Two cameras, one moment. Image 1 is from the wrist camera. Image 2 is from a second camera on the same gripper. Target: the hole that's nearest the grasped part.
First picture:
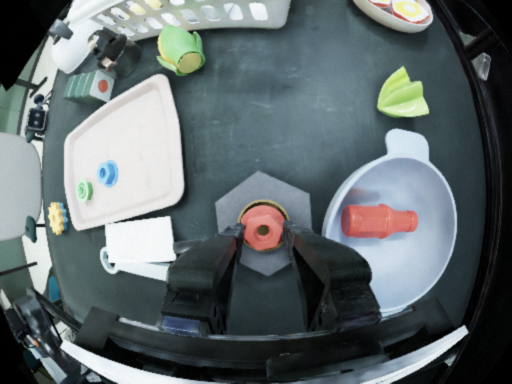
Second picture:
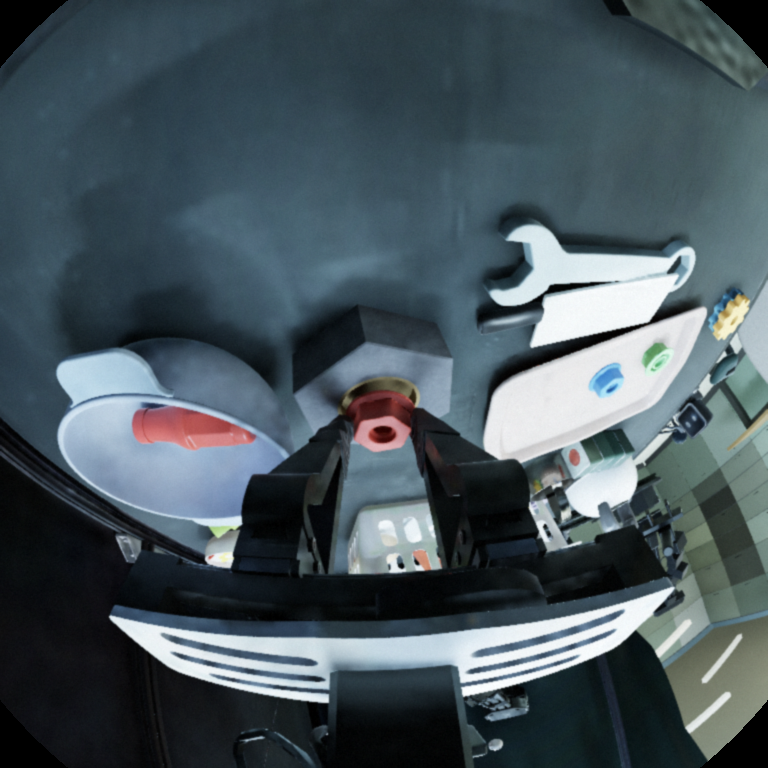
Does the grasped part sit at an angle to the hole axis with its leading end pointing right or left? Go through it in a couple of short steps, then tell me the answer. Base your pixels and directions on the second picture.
Leading end at (381, 414)
10 mm back along its center line: (382, 430)
If it were straight, that would be at (384, 431)
The difference has a component of 2.6 px left
At about 2.14 px/mm, that's 2.6 / 2.14 = 1.2 mm
Its rear end leans asin(1.2 / 10) = 7° that way, so its leading end points right
Final answer: right
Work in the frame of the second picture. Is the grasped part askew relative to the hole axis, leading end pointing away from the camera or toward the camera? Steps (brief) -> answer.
If it were straight, the grasped part would be seen about 55° from end-on
It's seen about 47° from end-on
Its rear end leans 55 - 47 = 8° toward the camera, so its leading end points away from the camera
Final answer: away
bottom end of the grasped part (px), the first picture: (262, 227)
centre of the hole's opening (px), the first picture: (263, 226)
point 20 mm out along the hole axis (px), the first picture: (260, 231)
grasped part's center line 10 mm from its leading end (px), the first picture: (263, 232)
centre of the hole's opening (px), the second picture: (379, 405)
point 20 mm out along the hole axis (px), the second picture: (387, 439)
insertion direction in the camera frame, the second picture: [-0.19, -0.75, 0.64]
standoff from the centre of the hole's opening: 5.8 mm
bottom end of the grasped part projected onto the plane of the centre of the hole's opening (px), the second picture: (378, 405)
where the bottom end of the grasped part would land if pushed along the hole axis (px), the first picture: (263, 225)
